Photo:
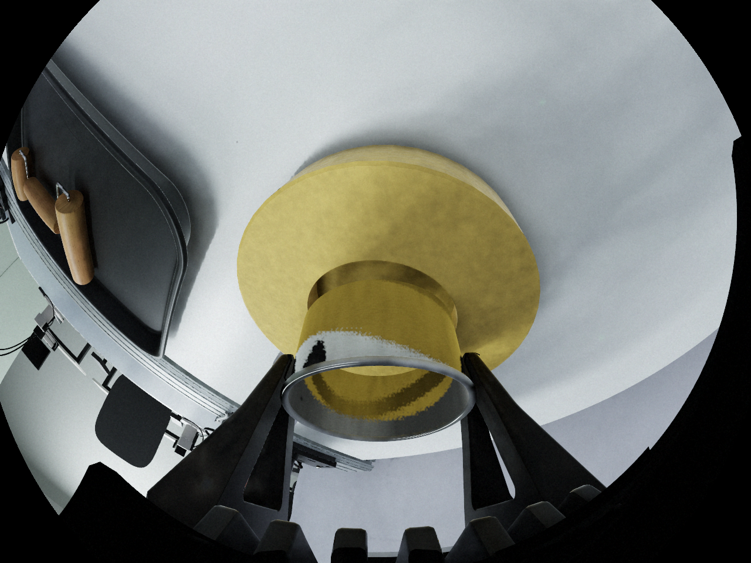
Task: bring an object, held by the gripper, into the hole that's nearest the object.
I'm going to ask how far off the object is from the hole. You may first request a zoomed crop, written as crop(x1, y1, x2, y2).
crop(260, 180, 550, 470)
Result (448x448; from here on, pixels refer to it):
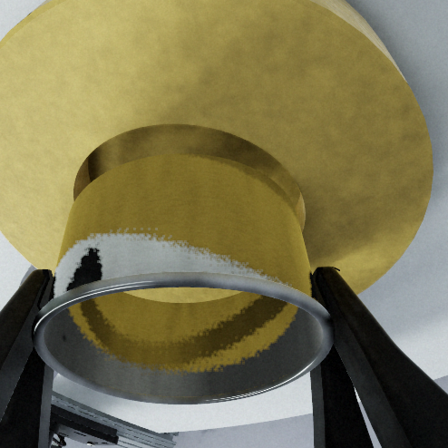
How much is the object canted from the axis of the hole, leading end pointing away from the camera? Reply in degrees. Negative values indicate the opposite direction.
1
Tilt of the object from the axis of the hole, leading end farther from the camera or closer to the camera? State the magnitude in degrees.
1 degree farther
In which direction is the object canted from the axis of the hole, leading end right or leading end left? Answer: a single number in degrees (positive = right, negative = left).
-8
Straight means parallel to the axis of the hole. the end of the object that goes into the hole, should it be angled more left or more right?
right
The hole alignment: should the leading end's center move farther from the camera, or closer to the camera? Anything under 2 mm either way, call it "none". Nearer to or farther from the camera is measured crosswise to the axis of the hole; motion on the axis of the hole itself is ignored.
closer
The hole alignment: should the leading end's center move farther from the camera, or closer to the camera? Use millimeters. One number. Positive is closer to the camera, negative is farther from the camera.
4.0
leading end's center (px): [183, 244]
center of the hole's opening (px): [186, 220]
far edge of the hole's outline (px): [175, 283]
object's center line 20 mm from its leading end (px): [183, 305]
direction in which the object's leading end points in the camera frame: [0.00, -0.63, 0.77]
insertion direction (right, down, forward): [0.14, -0.63, 0.76]
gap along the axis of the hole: 5.4 mm
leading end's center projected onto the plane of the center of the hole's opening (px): [185, 229]
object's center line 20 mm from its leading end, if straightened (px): [171, 305]
